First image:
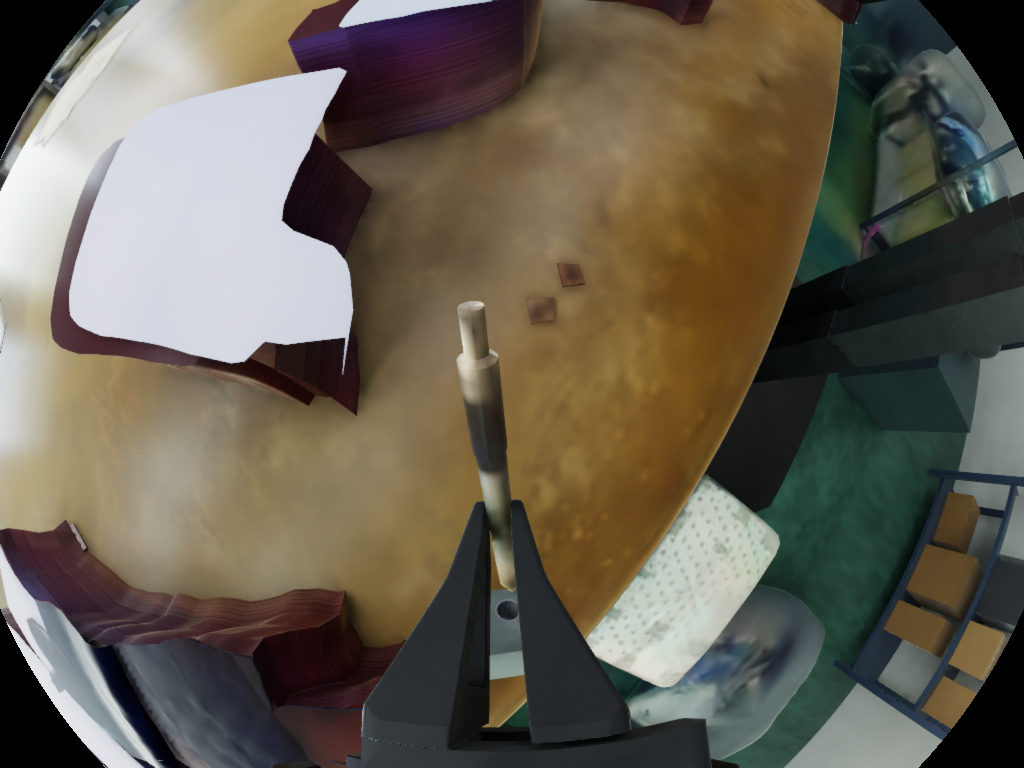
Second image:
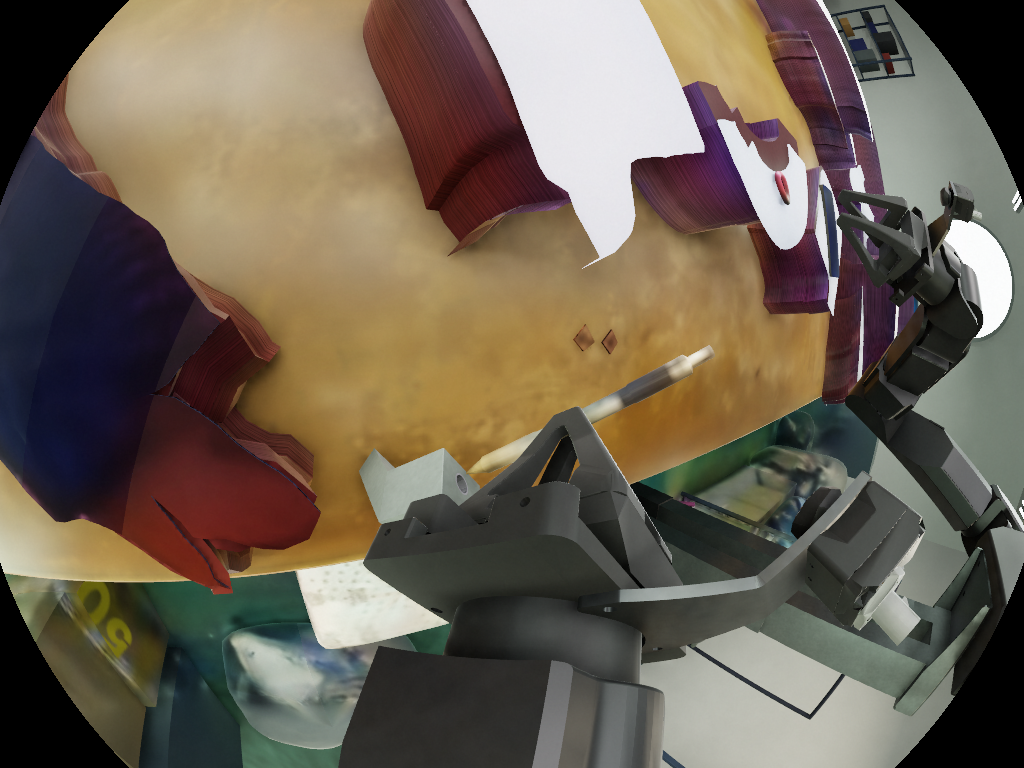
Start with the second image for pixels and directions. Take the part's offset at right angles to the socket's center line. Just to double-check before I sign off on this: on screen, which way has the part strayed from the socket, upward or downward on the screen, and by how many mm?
Upward, 4 mm
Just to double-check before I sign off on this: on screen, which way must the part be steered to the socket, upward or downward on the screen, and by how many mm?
Downward, 4 mm
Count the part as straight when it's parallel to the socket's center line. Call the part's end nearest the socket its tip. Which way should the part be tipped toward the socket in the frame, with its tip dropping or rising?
rising
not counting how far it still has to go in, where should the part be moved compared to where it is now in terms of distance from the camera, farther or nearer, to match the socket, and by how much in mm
nearer, 9 mm
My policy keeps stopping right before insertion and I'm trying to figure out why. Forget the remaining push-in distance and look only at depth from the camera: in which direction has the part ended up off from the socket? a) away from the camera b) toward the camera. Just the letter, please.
a
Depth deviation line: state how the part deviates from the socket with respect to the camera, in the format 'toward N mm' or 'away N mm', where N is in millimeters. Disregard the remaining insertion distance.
away 9 mm
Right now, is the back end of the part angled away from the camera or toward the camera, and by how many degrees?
Toward the camera, 8 degrees
